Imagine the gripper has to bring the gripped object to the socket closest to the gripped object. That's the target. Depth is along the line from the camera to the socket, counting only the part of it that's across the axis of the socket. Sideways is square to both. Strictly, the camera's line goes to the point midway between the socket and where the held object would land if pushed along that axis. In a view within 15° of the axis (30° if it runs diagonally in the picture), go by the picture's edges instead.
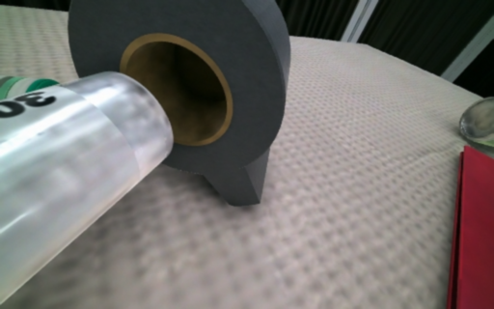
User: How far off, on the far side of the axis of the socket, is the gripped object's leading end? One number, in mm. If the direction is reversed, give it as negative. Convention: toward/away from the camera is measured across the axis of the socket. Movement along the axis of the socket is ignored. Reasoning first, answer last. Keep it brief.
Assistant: Leading end at (135, 119), socket at (176, 99)
Gap along the axis ≈ 5.1 mm
Pushed straight in, it lands at (142, 113)
Its miss has a component of 33.0 px further from the camera
Scale that way ≈ 1.88 px/mm
Offset = 33.0 / 1.88 = 17.6 mm
Answer: 17.6
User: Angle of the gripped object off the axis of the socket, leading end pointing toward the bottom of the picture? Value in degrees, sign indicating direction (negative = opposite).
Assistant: 9
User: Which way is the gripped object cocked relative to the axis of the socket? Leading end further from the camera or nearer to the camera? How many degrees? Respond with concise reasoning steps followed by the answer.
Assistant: If it were straight, the gripped object would be seen about 50° from end-on
It's seen about 57° from end-on
Its back end leans 57 - 50 = 7° further from the camera, so its leading end points nearer to the camera
Answer: nearer, 7 degrees
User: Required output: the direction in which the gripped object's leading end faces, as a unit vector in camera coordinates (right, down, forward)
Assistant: [0.37, -0.56, 0.74]
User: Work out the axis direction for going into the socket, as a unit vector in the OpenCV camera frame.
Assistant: [0.20, -0.64, 0.74]
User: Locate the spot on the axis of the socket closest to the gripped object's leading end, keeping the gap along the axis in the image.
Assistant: (169, 106)
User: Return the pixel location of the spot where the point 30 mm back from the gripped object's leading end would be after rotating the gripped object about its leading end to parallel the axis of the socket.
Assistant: (71, 174)
